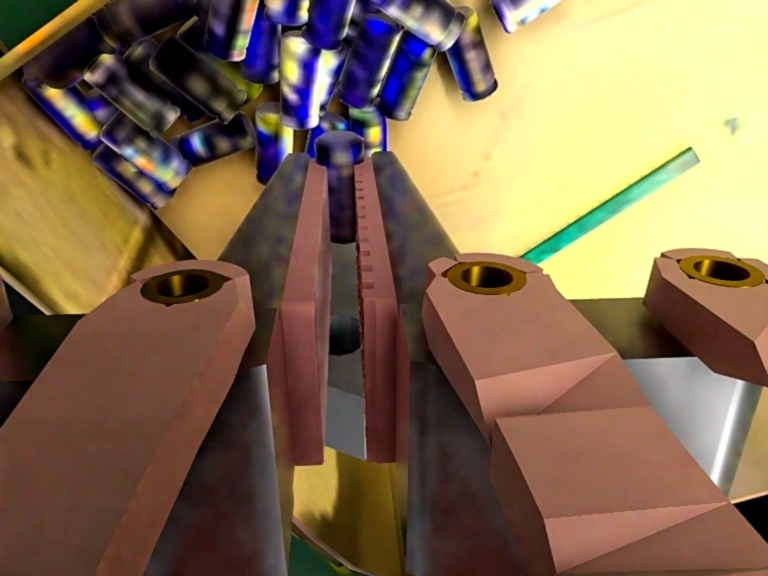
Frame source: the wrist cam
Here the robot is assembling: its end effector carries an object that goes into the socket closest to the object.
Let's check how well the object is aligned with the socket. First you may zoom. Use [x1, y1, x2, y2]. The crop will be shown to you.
[180, 90, 510, 420]
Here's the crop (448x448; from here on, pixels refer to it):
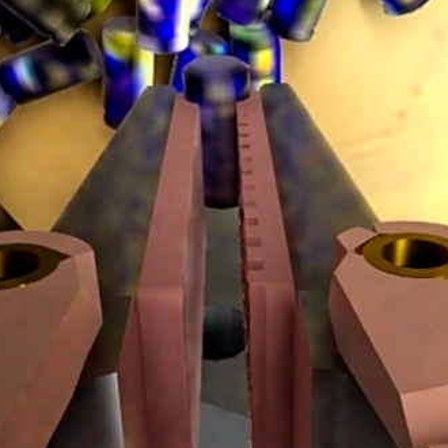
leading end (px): (222, 197)
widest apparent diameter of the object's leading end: 62 px
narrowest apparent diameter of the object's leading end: 29 px
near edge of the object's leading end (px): (223, 212)
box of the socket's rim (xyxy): [177, 304, 253, 360]
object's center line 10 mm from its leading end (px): (218, 127)
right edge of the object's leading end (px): (254, 196)
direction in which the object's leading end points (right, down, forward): [0.01, 0.85, 0.53]
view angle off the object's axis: 63°
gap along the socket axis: 0.027 m
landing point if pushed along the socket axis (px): (228, 338)
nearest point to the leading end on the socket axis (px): (207, 191)
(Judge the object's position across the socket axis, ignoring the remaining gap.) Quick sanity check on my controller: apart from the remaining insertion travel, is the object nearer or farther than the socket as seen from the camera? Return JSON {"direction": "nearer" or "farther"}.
{"direction": "nearer"}
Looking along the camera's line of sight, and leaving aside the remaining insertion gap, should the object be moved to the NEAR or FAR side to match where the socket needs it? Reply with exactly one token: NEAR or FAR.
FAR
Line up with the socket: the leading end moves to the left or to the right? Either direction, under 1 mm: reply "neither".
left
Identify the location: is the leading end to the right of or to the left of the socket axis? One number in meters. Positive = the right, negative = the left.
0.002
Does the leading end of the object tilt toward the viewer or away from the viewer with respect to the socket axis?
toward
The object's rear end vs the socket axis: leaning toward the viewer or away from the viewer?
away
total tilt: 10°
